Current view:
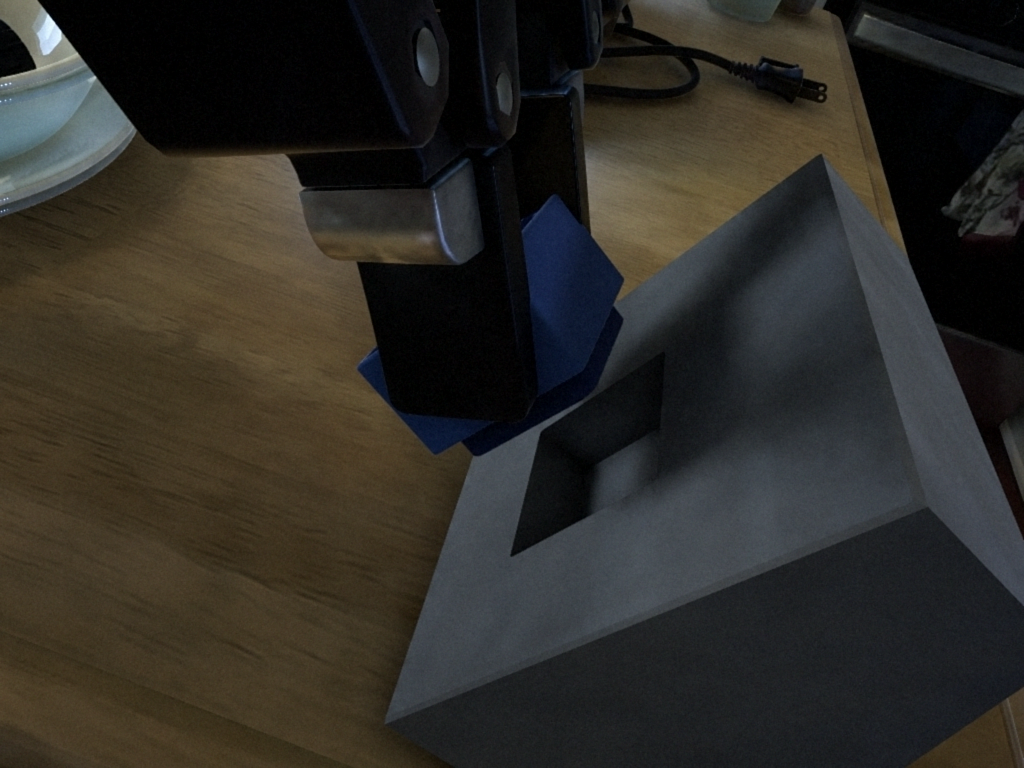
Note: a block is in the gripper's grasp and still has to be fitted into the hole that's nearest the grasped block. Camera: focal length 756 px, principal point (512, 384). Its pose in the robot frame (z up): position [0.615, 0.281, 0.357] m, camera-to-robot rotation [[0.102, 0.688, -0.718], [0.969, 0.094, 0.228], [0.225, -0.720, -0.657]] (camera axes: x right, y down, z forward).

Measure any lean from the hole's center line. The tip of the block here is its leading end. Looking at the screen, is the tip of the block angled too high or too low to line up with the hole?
Too low

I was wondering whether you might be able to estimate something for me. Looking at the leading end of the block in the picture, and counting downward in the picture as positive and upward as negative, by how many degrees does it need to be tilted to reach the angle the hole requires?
-8.9°

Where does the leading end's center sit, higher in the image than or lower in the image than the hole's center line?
Higher

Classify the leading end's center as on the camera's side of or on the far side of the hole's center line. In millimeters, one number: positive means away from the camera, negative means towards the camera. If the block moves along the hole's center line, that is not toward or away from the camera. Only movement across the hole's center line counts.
-3

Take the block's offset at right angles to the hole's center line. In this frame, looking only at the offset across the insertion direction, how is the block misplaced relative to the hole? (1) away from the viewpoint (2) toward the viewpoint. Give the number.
2

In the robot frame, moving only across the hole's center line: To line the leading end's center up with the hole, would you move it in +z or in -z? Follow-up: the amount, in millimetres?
-z, 4 mm

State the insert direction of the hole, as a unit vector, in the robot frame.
[0.27, 0.83, -0.49]

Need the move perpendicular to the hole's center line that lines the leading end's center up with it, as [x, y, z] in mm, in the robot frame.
[-0.4, -2.4, -4.3]

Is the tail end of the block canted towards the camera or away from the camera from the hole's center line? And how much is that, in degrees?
Away, 5.2°

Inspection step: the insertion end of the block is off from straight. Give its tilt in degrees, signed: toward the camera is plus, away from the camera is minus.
5.2°

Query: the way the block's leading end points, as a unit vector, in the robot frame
[0.41, 0.73, -0.55]

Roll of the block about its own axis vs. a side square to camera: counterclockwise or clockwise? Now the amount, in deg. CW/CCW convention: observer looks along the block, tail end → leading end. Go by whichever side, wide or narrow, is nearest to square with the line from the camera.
Clockwise, 31.9°
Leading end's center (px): (550, 386)
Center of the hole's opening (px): (589, 451)
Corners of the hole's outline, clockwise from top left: (540, 431), (665, 350), (656, 480), (509, 558)
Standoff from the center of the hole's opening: 15 mm
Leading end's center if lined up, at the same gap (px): (530, 401)
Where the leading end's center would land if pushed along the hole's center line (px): (609, 438)
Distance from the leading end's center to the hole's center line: 5 mm
